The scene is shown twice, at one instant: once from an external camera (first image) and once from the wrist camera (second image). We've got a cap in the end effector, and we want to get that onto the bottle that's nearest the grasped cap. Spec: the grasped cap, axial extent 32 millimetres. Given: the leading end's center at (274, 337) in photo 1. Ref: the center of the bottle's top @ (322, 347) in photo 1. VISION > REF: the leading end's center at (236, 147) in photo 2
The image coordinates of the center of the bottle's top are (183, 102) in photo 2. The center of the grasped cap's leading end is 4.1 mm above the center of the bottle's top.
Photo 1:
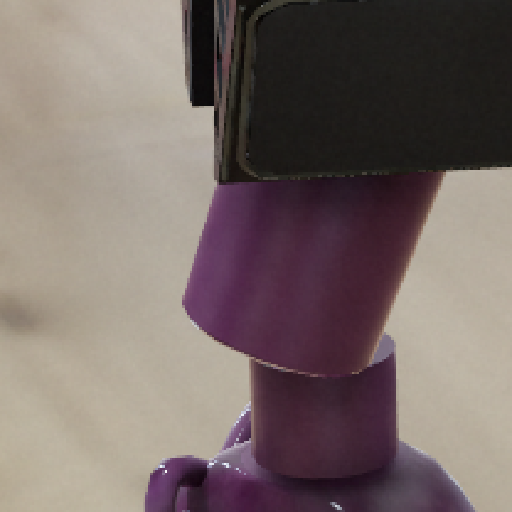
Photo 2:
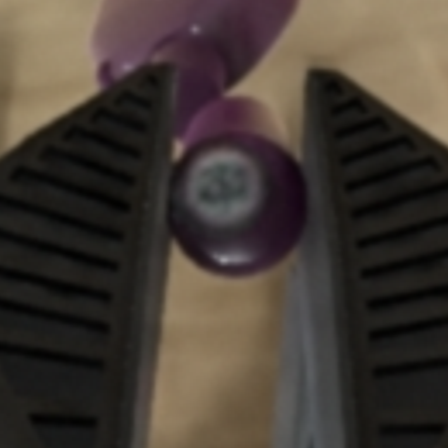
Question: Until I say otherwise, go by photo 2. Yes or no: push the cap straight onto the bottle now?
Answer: No. Swing the cap's tail end 20° away from the camera, pivoting on its leading end. Shift the cap 8.2 mm left and 4.2 mm toward the camera. Then push it straight on.
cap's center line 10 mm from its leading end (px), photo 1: (315, 217)
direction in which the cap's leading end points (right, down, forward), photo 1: [-0.33, 0.92, 0.22]
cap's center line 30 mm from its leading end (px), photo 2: (237, 205)
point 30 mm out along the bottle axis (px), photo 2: (167, 231)
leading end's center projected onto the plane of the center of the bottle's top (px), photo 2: (237, 131)
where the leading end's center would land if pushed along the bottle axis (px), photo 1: (276, 387)
